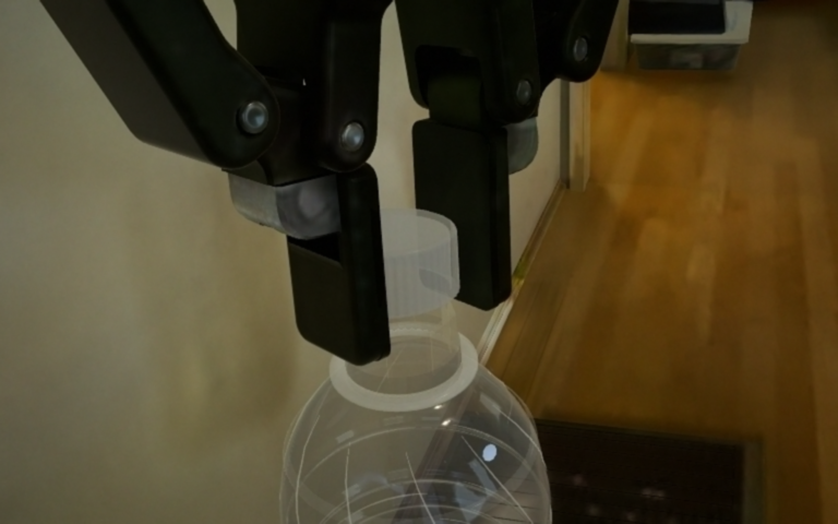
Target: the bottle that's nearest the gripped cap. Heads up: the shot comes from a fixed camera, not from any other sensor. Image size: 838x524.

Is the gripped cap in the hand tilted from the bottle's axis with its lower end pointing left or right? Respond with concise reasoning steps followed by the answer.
Lower end at [389, 289]
10 mm back along its center line: [386, 244]
If it were straight, that would be at [385, 246]
The difference has a component of 1.5 px right
At about 4.95 px/mm, that's 1.5 / 4.95 = 0.3 mm
Its upper end leans asin(0.3 / 10) = 2° that way, so its lower end points left
Answer: left
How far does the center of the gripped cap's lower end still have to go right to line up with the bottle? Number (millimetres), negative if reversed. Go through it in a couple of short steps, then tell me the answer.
Lower end at [389, 289], bottle at [399, 311]
Gap along the axis ≈ 4.5 mm
Pushed straight on, it lands at [391, 308]
Its miss has a component of 7.9 px left
Scale that way ≈ 4.8 px/mm
Offset = 7.9 / 4.8 = 1.6 mm
Answer: 1.6
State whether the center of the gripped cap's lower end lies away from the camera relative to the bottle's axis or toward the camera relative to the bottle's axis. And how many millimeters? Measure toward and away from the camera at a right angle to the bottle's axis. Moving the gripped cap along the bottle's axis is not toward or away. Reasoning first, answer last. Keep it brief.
Lower end at [389, 289], bottle at [399, 311]
Gap along the axis ≈ 4.5 mm
Pushed straight on, it lands at [391, 308]
Its miss has a component of 3.6 px away from the camera
Scale that way ≈ 2.49 px/mm
Offset = 3.6 / 2.49 = 1.4 mm
Answer: away, 1.4 mm
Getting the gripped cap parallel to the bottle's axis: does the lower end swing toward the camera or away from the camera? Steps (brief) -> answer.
If it were straight, the gripped cap would be seen about 60° from end-on
It's seen about 67° from end-on
Its upper end leans 67 - 60 = 7° away from the camera, so its lower end points toward the camera
Answer: away
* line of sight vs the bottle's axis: 59°
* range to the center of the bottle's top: 18.1 cm
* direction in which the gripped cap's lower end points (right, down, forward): [0.04, 0.93, 0.36]
